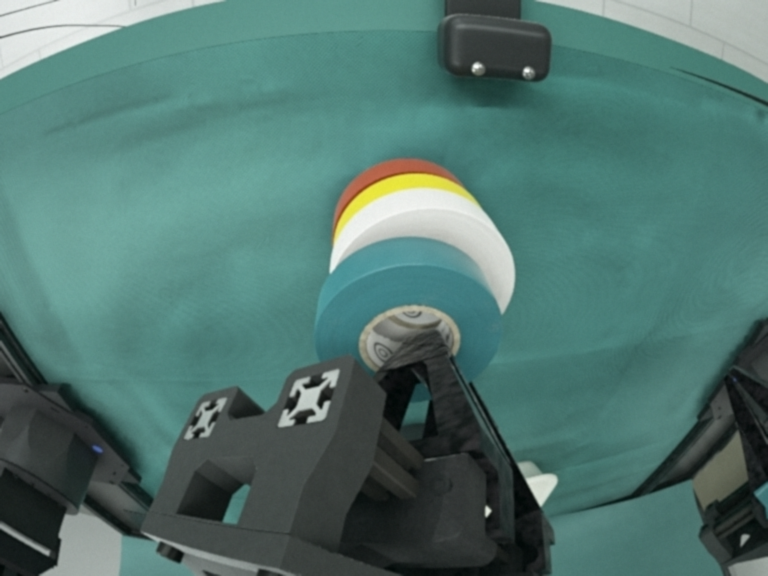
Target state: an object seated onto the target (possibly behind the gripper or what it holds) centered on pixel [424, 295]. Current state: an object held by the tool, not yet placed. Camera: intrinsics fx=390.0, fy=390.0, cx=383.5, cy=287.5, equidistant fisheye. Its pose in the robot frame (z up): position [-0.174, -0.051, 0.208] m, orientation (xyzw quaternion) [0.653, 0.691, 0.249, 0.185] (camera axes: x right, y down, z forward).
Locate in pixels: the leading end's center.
(405, 313)

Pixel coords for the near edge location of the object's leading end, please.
(387, 237)

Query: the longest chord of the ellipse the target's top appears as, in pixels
189 px

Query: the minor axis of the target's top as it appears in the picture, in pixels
151 px

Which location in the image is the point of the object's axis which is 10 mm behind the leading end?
(407, 329)

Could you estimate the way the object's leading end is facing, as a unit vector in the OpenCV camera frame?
[-0.04, -0.58, 0.81]

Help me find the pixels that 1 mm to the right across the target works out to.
2.5

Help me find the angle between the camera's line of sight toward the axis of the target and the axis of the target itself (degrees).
38 degrees

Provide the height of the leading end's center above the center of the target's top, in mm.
3 mm

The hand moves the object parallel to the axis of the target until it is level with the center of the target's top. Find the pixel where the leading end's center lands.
(404, 308)

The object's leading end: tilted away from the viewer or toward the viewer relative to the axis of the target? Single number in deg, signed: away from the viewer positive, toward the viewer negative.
+1

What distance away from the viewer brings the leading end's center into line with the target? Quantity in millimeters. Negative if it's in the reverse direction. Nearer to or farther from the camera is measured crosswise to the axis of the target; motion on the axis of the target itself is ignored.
-4

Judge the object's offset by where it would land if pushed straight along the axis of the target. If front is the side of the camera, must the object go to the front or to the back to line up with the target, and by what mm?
To the front, 4 mm.

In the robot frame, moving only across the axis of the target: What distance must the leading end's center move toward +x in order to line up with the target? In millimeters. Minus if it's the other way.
-7

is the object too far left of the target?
yes

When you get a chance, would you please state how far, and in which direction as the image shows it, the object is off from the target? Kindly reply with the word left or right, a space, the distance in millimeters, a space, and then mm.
left 9 mm

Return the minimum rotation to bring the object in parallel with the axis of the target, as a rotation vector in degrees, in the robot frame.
[-2, 0, 0]

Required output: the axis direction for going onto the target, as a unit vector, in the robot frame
[0.00, 0.00, -1.00]

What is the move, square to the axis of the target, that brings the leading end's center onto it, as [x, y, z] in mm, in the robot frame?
[-6.9, 7.4, 0.0]

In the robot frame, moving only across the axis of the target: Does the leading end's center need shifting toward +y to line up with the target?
yes

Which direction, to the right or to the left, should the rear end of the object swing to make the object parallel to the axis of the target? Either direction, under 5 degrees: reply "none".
none

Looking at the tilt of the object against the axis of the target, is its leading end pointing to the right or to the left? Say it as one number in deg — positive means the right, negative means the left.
+1

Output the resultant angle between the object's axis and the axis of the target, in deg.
2 degrees
